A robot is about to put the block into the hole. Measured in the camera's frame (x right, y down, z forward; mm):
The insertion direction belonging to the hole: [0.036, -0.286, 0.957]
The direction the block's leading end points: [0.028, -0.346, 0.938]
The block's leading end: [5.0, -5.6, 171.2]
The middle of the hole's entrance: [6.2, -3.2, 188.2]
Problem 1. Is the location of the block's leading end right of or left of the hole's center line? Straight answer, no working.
left

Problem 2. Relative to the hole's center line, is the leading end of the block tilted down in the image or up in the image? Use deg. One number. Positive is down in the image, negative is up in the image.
-3.6

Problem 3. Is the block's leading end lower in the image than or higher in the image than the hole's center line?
higher
